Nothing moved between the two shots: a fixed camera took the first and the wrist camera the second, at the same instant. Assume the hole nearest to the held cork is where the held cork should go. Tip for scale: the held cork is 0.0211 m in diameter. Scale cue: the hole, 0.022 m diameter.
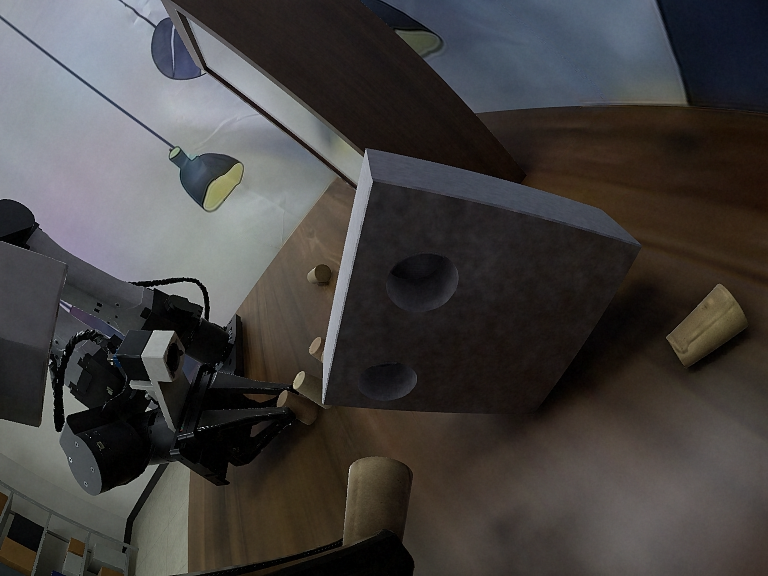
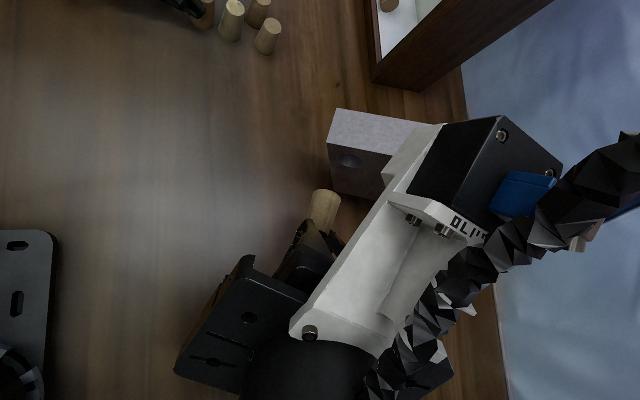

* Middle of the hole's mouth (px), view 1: [387, 382]
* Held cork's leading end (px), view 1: [380, 473]
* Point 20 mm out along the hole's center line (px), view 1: [393, 426]
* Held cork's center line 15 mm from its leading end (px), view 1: [376, 512]
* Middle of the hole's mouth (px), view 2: [349, 160]
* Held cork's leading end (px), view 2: [326, 196]
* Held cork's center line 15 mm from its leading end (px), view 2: [321, 214]
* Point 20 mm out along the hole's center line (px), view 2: [343, 184]
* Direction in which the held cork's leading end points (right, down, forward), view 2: [0.25, -0.84, 0.48]
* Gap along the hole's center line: 33.7 mm
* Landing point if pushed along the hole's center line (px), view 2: [338, 156]
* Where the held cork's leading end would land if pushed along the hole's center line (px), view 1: [373, 396]
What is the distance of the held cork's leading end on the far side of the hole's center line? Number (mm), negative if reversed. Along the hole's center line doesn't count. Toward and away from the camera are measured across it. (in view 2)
-2.2
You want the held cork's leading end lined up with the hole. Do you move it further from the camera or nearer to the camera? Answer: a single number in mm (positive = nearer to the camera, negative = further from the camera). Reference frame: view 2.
-2.2
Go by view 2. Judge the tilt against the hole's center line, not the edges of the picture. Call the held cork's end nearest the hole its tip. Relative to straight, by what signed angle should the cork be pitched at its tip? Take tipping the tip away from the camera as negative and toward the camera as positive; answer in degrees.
+12°
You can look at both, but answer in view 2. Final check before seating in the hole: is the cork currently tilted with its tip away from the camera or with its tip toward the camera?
It is tilted with its tip 12° away from the camera.
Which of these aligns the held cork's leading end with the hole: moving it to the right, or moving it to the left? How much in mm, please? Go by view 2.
9.0 mm right
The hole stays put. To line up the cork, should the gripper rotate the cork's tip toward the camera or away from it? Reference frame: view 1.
Rotate the tip 6° toward the camera.
